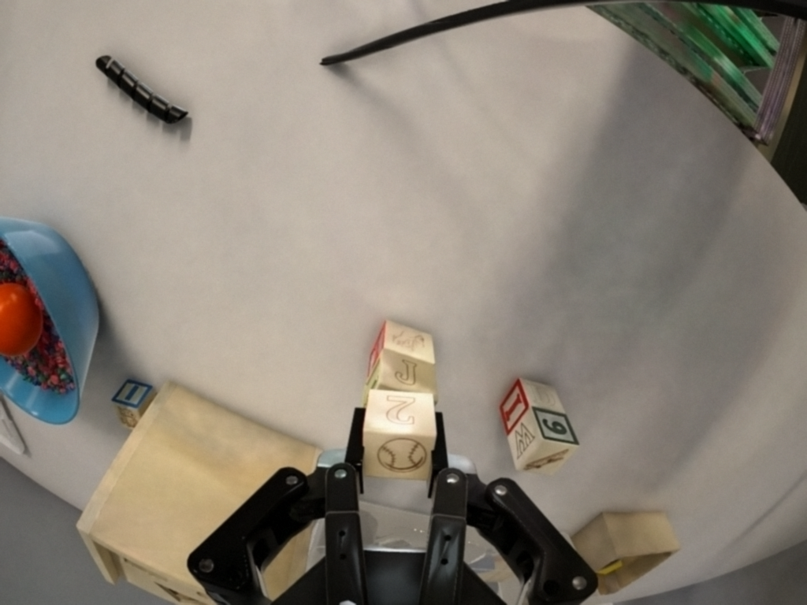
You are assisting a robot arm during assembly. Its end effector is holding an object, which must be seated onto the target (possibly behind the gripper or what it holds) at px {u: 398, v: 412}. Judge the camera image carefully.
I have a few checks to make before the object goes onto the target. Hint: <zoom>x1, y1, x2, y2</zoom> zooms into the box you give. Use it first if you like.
<zoom>320, 360, 480, 520</zoom>
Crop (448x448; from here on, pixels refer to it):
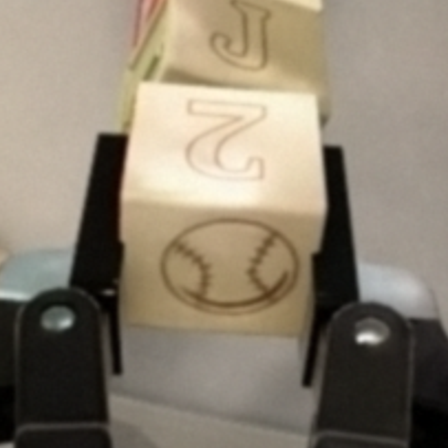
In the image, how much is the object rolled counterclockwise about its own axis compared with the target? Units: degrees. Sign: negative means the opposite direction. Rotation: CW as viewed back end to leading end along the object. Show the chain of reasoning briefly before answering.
Across its leading end, its midline runs from (134, 146) to (307, 159)
Matched to the target, that would run from (140, 125) to (299, 179)
So it's rolled about 18° counterclockwise
So: 18
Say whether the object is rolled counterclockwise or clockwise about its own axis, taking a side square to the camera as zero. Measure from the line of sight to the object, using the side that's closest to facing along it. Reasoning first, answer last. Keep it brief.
Across its leading end, its midline runs from (134, 146) to (307, 159)
Square to the camera, that would run from (134, 149) to (307, 155)
So it's rolled about 3° clockwise
So: Clockwise
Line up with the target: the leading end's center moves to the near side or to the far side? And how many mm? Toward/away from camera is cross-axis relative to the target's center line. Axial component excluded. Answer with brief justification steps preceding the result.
Leading end at (221, 153), target at (218, 146)
Gap along the axis ≈ 3.9 mm
Pushed straight on, it lands at (221, 138)
Its miss has a component of 8.6 px to the near side
Scale that way ≈ 3.96 px/mm
Offset = 8.6 / 3.96 = 2.2 mm
So: Far side, 2.2 mm
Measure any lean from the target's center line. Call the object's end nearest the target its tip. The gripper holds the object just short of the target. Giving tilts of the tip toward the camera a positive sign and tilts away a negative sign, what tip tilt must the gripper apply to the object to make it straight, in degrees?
+6°
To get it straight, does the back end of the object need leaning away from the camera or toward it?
Away from the camera
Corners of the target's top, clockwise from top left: (167, 62), (333, 114), (264, 219), (109, 174)
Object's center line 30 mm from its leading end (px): (216, 273)
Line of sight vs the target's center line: 44°
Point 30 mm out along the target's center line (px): (216, 276)
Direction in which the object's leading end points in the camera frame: [0.01, -0.37, 0.93]
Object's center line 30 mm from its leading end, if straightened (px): (219, 286)
